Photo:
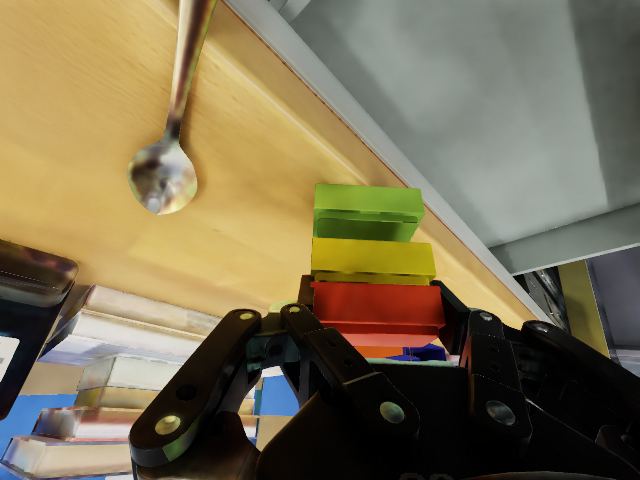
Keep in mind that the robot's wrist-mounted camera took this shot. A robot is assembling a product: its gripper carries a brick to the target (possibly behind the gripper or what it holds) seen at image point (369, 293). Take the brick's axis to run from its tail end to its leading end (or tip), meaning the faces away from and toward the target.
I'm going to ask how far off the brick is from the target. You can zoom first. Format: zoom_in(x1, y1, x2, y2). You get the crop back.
zoom_in(230, 170, 480, 420)
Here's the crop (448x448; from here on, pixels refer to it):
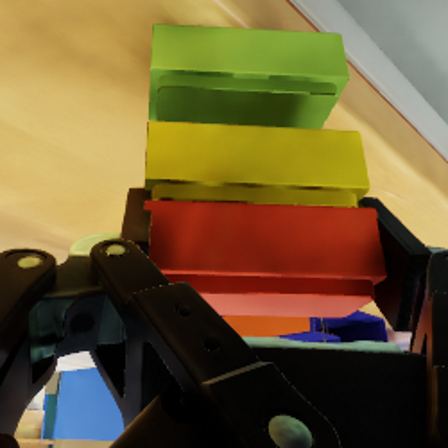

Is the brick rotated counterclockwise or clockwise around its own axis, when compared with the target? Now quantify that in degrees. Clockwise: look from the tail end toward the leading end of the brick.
0°

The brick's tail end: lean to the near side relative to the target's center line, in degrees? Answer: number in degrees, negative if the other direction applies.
-1

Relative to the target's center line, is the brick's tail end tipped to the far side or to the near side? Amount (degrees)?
far side, 1°

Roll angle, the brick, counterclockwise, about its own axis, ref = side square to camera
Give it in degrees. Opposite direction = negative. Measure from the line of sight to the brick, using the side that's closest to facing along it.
-12
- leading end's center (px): x=250, y=223
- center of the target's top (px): x=249, y=220
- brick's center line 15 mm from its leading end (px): x=253, y=273
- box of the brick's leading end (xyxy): [142, 199, 376, 243]
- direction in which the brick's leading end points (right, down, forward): [0.02, -0.86, 0.51]
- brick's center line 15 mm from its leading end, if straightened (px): x=253, y=273
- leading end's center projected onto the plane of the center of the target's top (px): x=250, y=220
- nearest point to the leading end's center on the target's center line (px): x=249, y=223
